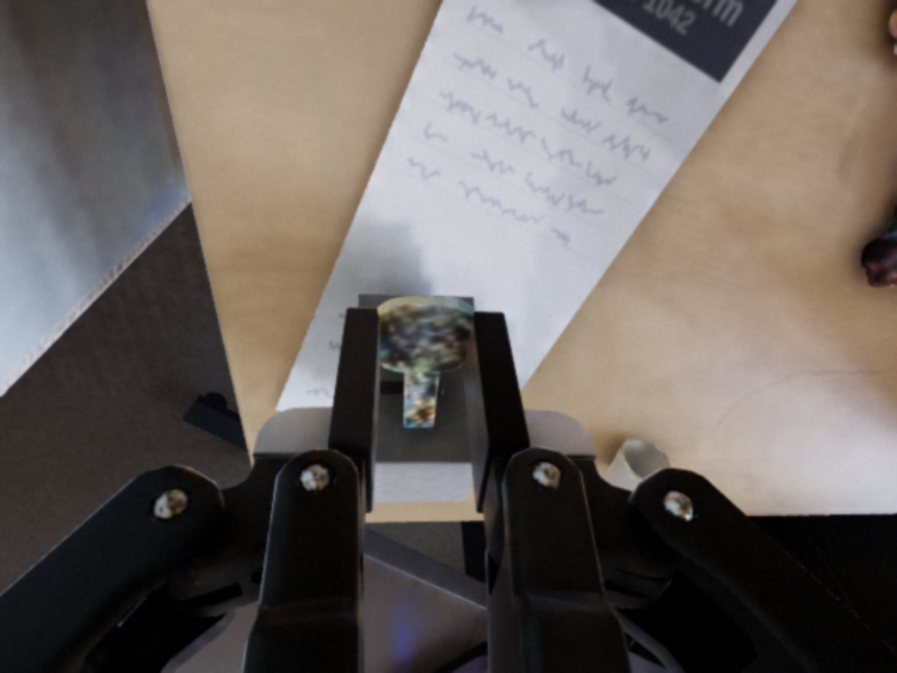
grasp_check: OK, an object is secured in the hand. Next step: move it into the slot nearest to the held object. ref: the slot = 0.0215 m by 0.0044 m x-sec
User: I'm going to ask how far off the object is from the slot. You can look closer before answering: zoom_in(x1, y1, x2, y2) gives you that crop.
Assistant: zoom_in(300, 290, 530, 520)
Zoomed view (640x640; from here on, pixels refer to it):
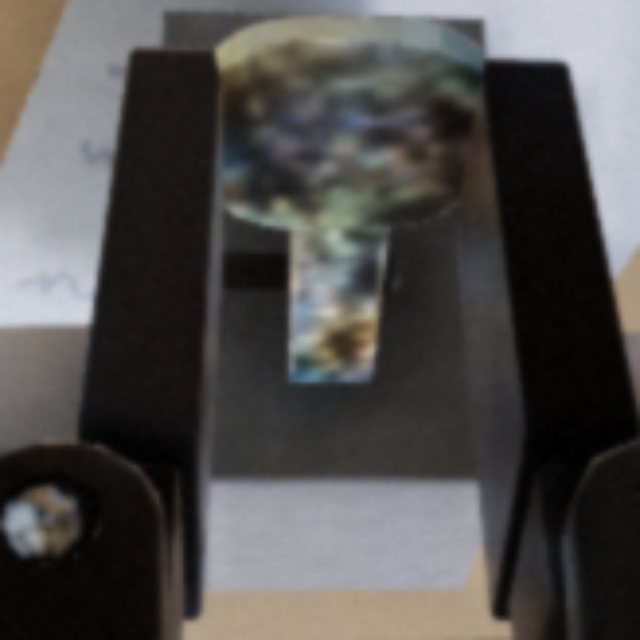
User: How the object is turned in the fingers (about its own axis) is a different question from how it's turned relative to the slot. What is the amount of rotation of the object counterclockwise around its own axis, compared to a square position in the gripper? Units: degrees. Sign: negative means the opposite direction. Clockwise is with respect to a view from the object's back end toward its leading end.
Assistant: 2
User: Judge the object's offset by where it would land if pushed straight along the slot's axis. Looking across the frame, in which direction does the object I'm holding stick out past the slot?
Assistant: To the right.
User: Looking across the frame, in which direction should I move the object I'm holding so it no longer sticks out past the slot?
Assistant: To the left.
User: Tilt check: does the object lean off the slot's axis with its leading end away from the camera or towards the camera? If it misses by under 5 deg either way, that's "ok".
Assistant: Towards
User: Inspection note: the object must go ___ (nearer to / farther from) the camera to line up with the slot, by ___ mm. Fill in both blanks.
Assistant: Farther from, 11.3 mm
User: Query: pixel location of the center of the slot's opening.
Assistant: (300, 271)
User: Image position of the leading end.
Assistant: (330, 368)
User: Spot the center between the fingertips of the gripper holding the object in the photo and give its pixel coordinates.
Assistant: (343, 149)
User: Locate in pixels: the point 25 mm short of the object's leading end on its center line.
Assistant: (340, 237)
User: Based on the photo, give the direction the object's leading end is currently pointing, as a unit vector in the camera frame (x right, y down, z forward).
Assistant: [-0.08, 0.60, 0.80]
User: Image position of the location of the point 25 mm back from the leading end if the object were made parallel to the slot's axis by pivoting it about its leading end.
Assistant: (339, 266)
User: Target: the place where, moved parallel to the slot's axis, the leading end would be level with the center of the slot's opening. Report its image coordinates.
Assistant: (329, 372)
